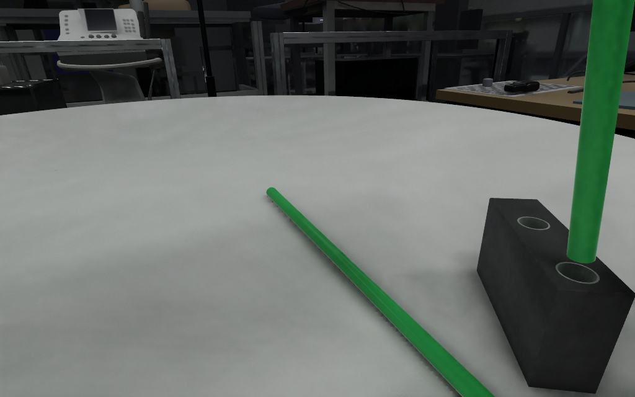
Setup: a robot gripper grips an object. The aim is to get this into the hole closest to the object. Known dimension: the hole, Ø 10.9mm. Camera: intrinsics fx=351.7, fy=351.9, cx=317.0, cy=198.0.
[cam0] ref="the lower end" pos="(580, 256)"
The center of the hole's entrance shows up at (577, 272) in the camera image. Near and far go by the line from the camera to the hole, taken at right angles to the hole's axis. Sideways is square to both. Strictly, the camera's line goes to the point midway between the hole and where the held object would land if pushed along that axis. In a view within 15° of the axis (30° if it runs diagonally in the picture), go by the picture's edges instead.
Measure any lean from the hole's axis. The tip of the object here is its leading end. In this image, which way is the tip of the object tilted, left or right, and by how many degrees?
Right, 7 degrees

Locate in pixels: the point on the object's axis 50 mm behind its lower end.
(601, 98)

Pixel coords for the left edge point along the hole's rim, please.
(557, 266)

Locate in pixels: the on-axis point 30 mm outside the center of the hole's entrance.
(603, 187)

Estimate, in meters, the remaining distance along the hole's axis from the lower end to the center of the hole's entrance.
0.0060 m

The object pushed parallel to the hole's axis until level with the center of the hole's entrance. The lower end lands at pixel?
(575, 272)
